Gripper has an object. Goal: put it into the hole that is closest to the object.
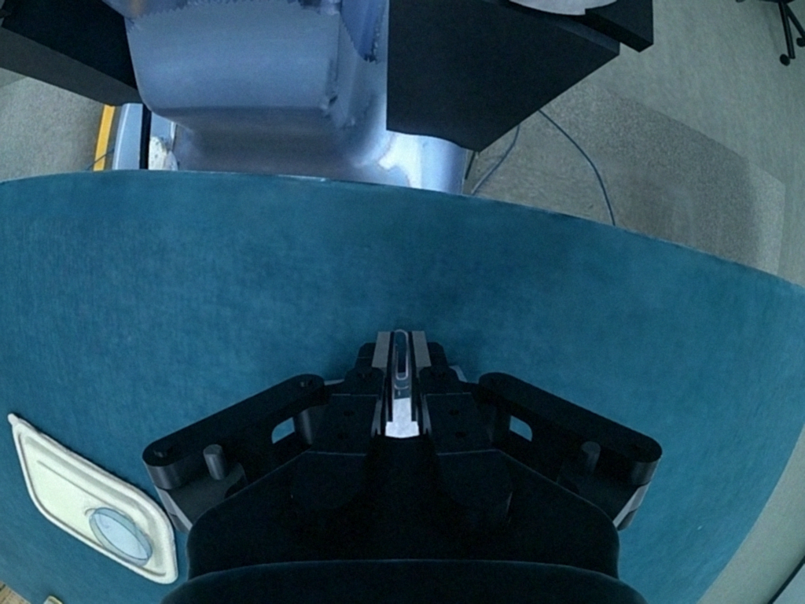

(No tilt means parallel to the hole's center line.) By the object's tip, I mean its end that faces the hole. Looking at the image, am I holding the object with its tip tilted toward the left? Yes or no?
Yes
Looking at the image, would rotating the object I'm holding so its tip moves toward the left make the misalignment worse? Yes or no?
Yes
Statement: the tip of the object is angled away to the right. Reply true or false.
false
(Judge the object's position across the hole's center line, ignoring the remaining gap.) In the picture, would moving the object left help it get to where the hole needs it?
Yes
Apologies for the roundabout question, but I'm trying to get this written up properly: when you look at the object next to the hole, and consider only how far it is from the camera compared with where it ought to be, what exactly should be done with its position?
Move it farther from the camera
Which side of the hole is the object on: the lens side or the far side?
the lens side
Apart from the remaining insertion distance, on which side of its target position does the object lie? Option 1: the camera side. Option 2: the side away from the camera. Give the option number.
1
